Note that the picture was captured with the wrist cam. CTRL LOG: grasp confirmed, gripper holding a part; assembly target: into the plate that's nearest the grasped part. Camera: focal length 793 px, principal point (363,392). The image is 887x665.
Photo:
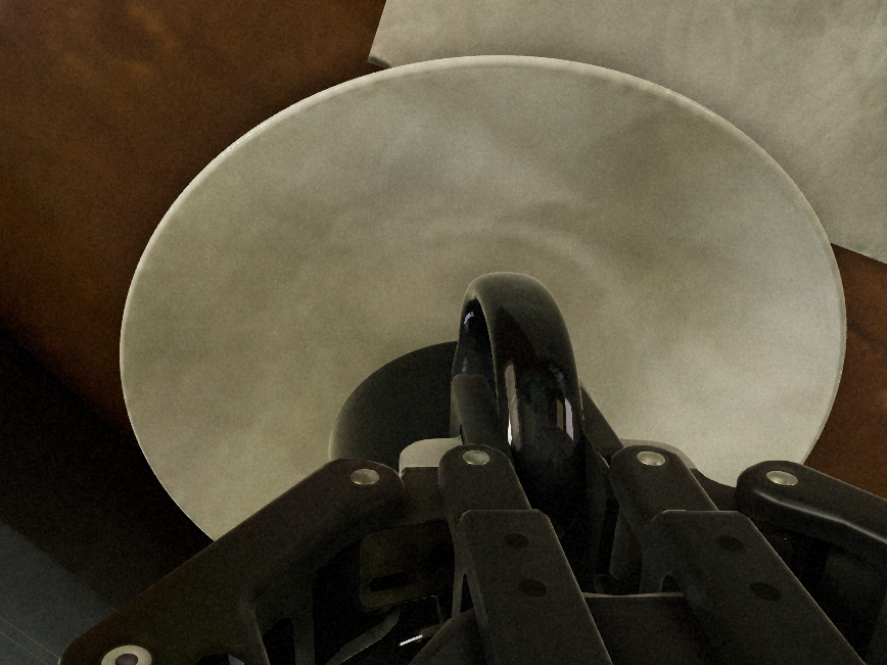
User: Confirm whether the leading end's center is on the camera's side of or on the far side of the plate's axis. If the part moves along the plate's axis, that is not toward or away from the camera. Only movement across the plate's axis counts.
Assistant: far side

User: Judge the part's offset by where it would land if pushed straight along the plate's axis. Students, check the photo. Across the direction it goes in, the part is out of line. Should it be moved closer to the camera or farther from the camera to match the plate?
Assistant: Closer

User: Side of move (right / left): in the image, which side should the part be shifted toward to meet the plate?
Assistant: Right

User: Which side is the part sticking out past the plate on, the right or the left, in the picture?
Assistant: left

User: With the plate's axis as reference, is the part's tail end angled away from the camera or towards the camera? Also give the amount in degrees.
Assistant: towards, 0.8°

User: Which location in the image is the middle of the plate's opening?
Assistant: (464,419)

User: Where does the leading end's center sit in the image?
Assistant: (464,449)

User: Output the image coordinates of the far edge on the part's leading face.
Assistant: (470,539)

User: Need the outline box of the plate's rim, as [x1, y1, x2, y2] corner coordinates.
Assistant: [128, 72, 830, 620]

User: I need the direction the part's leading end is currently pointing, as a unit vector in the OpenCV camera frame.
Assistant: [0.00, -0.61, 0.79]

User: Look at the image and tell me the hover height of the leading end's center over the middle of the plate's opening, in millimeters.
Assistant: 13.1 mm

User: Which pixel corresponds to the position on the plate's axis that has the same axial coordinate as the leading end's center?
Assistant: (466,447)
